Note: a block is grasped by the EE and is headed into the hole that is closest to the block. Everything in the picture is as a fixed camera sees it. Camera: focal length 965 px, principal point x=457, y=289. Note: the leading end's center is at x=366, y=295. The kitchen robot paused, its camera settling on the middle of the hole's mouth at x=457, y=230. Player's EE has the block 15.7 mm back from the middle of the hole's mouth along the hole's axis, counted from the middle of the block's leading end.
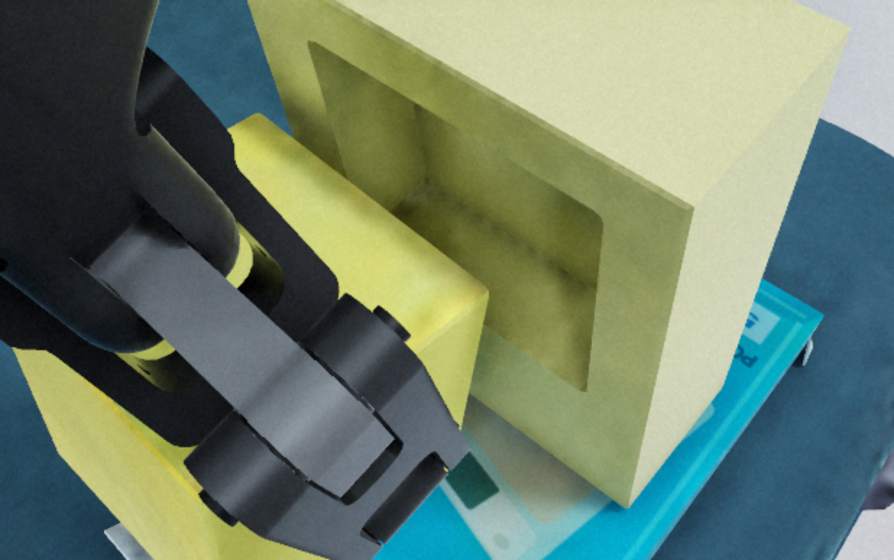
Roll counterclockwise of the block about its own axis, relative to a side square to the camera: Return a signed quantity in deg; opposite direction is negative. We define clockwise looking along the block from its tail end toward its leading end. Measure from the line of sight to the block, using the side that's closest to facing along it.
30
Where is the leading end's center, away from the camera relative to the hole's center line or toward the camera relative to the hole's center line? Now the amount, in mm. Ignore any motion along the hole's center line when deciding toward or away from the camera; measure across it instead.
31 mm away
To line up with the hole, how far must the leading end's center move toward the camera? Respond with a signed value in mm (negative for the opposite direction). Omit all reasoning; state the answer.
31
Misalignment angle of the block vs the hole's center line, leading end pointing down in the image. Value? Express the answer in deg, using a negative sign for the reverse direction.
8
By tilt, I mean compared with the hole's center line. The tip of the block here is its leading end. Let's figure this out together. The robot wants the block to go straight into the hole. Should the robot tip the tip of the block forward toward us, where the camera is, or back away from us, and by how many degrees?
Forward toward us, 10 degrees.
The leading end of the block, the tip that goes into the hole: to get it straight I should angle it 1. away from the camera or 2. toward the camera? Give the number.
2
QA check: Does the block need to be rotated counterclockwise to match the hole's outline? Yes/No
Yes
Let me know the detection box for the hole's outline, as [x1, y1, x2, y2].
[305, 35, 603, 397]
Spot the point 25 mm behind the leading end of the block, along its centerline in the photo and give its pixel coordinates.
x=286, y=351
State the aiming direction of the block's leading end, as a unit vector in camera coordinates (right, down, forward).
[0.69, -0.51, 0.52]
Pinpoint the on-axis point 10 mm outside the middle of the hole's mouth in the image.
x=427, y=260
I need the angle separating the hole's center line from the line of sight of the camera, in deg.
67
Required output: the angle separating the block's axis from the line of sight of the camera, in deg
63
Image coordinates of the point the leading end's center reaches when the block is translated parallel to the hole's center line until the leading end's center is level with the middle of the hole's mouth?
x=409, y=252
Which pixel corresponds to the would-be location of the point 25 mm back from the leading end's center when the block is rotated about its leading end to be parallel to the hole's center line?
x=292, y=367
